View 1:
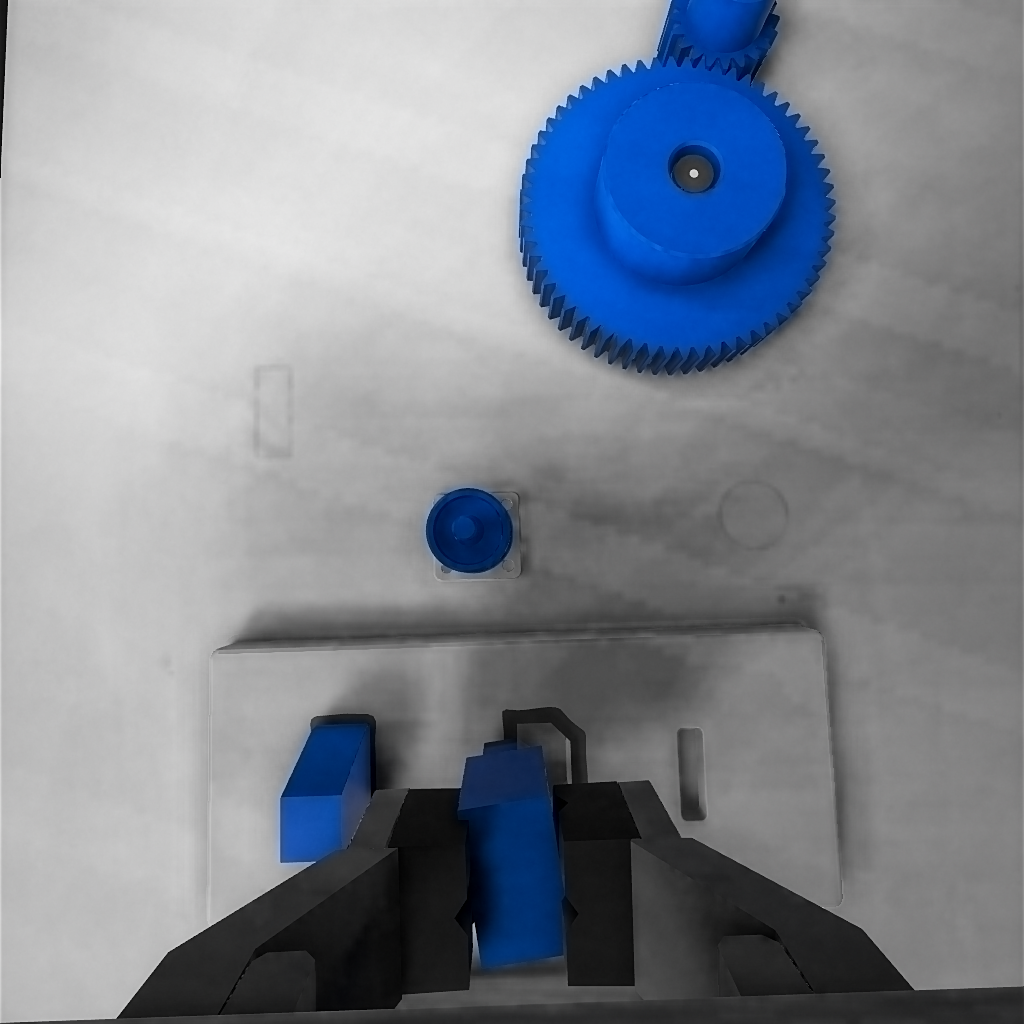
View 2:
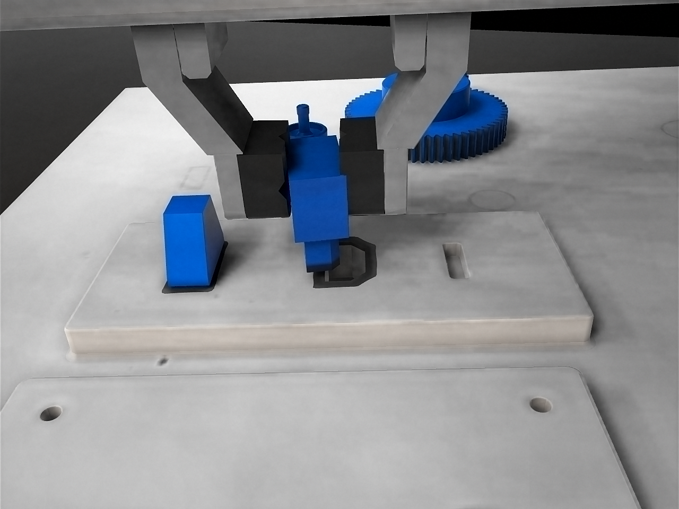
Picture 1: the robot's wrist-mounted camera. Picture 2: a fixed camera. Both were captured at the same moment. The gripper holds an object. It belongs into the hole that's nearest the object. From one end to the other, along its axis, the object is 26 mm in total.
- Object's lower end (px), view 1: (513, 785)
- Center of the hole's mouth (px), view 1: (545, 774)
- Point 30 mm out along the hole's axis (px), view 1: (560, 869)
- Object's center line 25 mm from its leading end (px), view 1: (515, 877)
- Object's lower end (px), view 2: (320, 251)
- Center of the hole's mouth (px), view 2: (345, 260)
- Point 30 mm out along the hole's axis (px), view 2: (339, 148)
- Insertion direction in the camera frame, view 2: [0.04, 0.86, 0.52]
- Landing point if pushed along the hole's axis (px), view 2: (321, 262)
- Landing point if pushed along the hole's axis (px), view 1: (513, 777)
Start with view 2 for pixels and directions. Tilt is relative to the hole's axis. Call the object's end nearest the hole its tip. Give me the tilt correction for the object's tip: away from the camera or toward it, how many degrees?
Toward the camera, 3.5°
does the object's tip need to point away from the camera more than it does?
no
